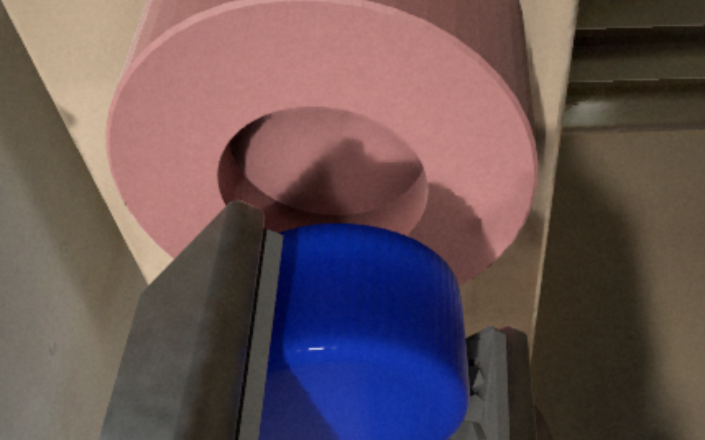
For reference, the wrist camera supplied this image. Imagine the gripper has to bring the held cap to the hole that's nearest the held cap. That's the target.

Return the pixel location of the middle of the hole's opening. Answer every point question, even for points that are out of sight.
x=323, y=191

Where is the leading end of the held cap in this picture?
x=340, y=305

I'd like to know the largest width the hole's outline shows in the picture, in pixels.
211 px

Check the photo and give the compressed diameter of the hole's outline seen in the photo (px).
151 px

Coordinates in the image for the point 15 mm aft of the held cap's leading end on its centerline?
x=339, y=406

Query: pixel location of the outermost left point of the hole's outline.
x=217, y=179

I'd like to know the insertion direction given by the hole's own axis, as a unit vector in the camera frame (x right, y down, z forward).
[0.04, -0.83, 0.56]

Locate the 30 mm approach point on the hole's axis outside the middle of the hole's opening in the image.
x=304, y=354

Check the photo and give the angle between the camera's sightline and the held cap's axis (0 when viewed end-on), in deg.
53.3°

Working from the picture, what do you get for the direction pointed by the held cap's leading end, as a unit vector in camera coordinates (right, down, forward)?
[-0.03, -0.83, 0.55]

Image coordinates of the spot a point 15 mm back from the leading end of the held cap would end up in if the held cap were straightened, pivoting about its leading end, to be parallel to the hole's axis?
x=331, y=405

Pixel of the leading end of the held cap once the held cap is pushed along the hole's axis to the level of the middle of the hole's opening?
x=351, y=168

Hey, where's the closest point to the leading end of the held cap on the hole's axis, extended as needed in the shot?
x=308, y=326

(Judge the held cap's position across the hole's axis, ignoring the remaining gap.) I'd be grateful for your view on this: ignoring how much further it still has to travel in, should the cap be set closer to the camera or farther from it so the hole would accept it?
farther

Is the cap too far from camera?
No

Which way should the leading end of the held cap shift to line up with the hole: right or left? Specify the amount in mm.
Left, 3.9 mm

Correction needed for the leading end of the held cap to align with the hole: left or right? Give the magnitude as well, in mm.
Left, 3.9 mm

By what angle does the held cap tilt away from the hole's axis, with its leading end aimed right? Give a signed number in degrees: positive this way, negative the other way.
-3.8

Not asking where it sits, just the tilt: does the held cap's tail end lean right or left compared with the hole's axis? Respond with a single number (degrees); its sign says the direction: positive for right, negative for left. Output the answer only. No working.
3.8
